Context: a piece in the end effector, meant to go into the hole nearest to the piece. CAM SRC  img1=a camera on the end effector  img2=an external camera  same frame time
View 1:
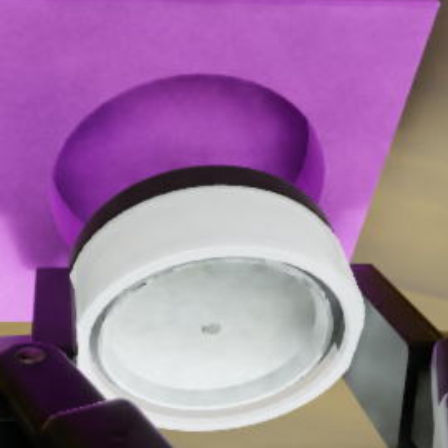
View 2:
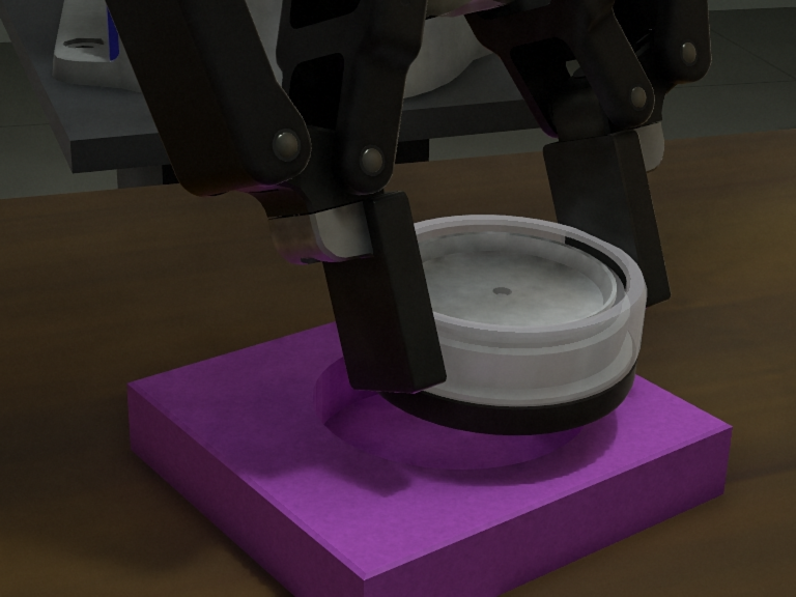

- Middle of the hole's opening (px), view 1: (186, 192)
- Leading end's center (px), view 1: (198, 265)
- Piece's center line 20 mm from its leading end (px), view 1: (213, 337)
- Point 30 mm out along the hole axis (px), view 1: (206, 289)
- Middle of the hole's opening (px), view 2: (450, 396)
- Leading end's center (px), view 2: (496, 366)
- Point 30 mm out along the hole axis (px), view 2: (456, 272)
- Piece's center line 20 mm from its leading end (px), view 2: (503, 281)
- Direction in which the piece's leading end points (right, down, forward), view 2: [-0.04, 0.90, 0.44]
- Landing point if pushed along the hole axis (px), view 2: (493, 414)
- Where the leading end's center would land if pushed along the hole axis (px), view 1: (191, 230)

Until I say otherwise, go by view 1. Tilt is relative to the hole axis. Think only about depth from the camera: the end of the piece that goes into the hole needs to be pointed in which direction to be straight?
Away from the camera

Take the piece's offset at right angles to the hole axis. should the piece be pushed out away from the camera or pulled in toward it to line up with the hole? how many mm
pulled in toward the camera, 12 mm

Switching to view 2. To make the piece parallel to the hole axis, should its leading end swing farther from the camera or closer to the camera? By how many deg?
Closer, 1°
